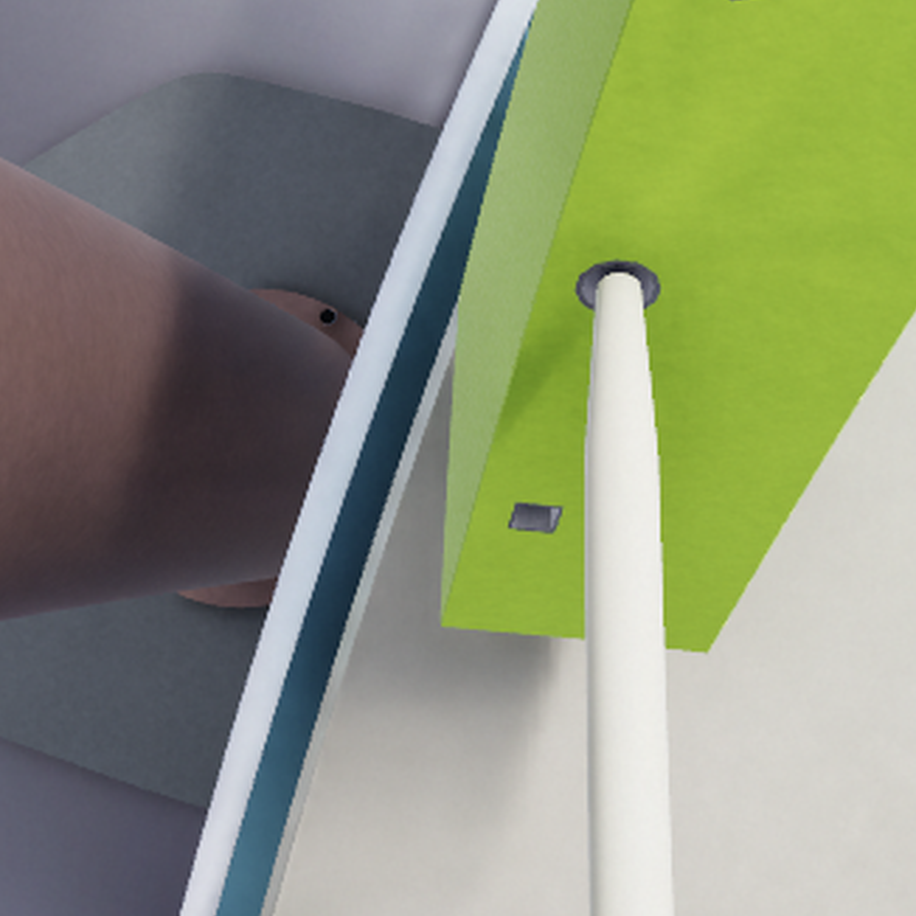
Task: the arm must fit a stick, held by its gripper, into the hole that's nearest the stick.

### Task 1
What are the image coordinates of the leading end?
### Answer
(618, 285)
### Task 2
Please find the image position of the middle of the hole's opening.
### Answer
(617, 288)
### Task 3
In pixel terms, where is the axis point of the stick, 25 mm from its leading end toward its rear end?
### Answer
(622, 531)
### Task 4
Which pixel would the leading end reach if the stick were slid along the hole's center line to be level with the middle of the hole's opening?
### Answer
(618, 253)
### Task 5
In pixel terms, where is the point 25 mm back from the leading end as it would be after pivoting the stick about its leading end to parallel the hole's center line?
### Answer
(620, 552)
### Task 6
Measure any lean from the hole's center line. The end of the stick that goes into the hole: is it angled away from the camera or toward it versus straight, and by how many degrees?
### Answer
Away from the camera, 5°
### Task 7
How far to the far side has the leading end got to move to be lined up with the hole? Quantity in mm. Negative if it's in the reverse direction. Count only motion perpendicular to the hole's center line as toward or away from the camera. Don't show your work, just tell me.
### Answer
4.1
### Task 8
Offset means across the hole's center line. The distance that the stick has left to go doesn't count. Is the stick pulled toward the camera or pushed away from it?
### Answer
pulled
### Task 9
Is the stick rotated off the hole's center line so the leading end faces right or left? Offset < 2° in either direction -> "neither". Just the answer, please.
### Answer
neither
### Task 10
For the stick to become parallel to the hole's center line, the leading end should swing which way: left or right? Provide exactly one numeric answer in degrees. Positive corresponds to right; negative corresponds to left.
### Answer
0
